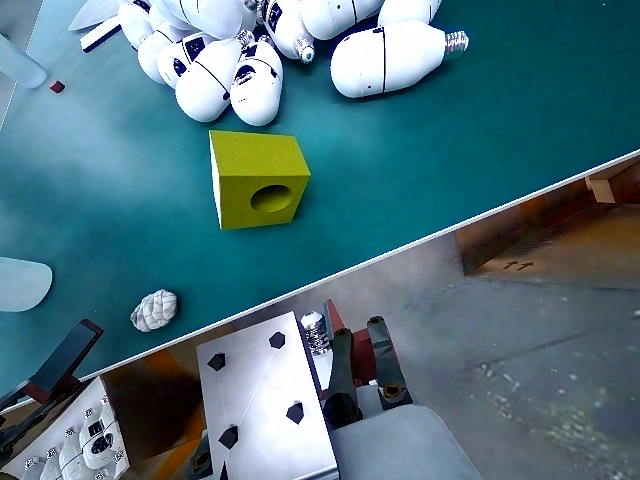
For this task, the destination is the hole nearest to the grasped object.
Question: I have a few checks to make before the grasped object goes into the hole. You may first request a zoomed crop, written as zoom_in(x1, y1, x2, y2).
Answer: zoom_in(110, 130, 430, 450)
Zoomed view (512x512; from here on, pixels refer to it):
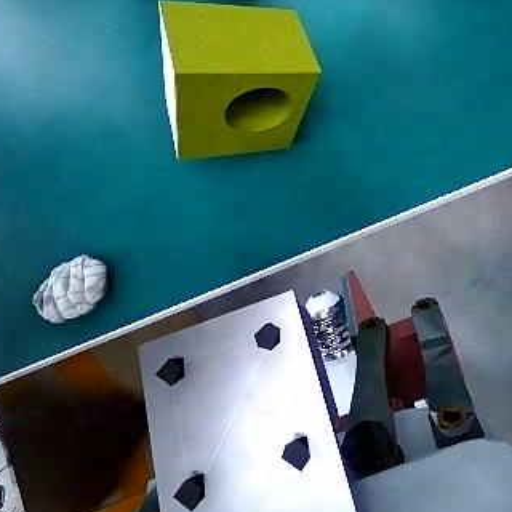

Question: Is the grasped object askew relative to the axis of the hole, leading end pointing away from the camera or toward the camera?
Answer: toward

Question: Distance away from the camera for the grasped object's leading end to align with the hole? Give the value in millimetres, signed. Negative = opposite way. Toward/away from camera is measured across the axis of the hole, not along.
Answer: 2.3

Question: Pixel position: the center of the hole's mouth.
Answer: (259, 111)

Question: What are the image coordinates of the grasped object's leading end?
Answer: (318, 294)

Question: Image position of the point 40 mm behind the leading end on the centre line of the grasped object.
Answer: (345, 371)

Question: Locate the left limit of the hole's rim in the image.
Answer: (225, 121)

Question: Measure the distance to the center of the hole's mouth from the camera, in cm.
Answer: 23.1 cm

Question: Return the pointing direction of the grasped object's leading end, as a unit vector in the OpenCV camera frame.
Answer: [-0.33, -0.94, 0.01]

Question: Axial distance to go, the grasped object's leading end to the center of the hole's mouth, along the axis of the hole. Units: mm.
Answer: 115.9 mm

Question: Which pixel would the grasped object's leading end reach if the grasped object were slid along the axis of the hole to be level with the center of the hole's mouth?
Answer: (259, 109)
